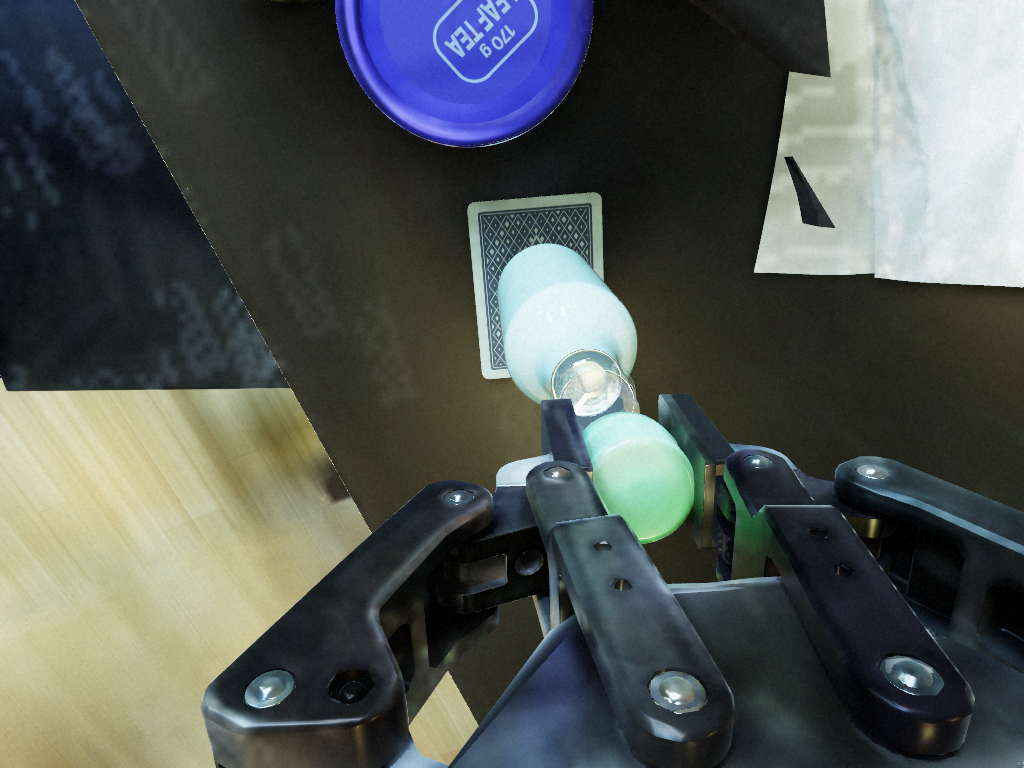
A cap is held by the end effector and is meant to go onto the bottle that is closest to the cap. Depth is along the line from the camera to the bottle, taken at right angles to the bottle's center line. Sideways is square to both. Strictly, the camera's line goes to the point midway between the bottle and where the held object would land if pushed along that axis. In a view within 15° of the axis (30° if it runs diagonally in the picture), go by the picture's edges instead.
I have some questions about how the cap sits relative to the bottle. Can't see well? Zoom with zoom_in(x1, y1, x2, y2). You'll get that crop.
zoom_in(510, 350, 720, 560)
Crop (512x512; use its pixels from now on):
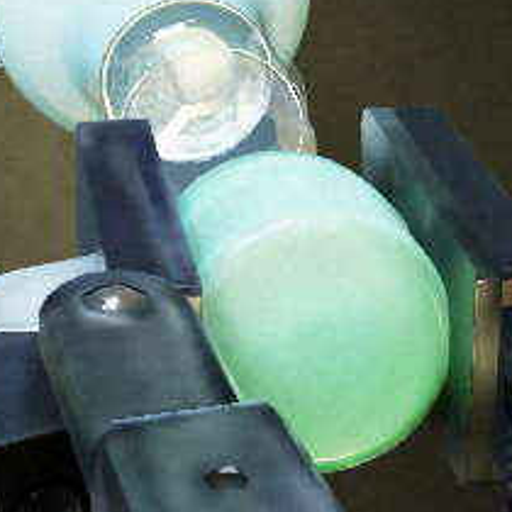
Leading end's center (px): (274, 275)
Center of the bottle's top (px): (230, 180)
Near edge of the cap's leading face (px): (222, 161)
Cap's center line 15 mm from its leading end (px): (305, 326)
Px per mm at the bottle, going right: 9.2
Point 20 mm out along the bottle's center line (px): (267, 263)
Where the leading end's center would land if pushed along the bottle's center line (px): (238, 194)
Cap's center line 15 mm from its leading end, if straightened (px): (308, 352)
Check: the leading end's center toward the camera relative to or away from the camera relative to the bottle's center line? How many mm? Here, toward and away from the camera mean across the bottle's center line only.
1.9 mm away
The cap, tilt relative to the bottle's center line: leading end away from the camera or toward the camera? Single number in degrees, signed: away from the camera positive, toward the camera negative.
9
